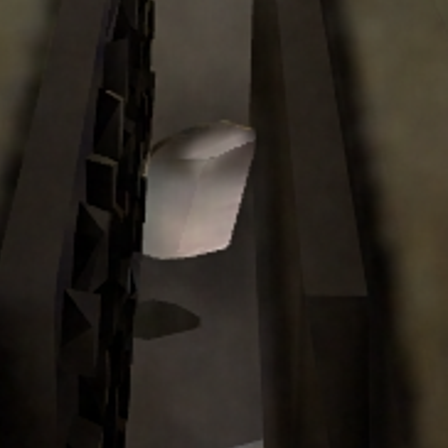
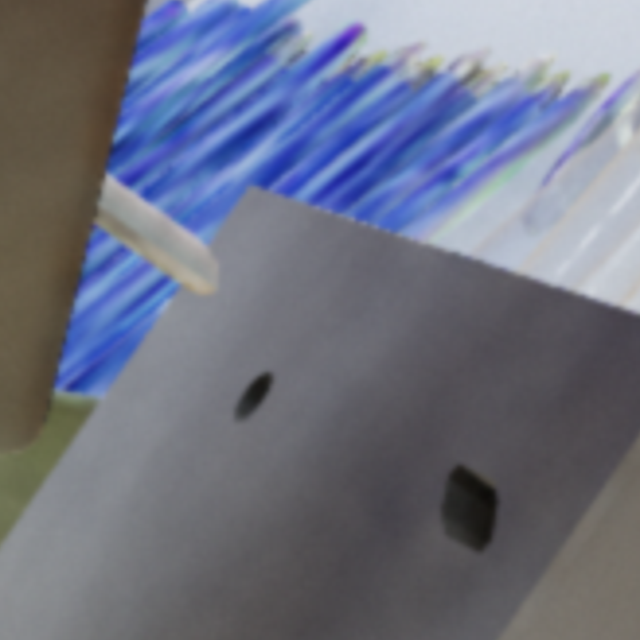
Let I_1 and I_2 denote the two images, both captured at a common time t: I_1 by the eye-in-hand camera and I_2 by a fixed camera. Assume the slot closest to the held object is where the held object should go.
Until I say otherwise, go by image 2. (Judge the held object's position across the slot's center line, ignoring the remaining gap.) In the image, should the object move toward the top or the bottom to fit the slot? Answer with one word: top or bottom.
bottom
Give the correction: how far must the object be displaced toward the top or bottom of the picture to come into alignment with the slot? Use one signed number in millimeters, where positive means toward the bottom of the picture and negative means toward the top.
+1.7 mm
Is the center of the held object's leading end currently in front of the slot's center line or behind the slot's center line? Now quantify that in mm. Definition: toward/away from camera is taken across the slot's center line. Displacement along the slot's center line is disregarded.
In front, 0.1 mm
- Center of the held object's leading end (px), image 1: [176, 250]
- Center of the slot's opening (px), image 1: [150, 319]
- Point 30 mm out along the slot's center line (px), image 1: [197, 132]
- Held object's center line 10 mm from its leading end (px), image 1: [194, 183]
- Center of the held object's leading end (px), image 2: [209, 276]
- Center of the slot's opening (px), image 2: [469, 507]
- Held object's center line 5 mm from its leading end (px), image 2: [118, 211]
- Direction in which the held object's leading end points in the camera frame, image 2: [0.78, 0.53, 0.32]
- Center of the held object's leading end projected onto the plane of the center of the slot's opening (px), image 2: [492, 477]
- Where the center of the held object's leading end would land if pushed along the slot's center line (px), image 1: [152, 340]
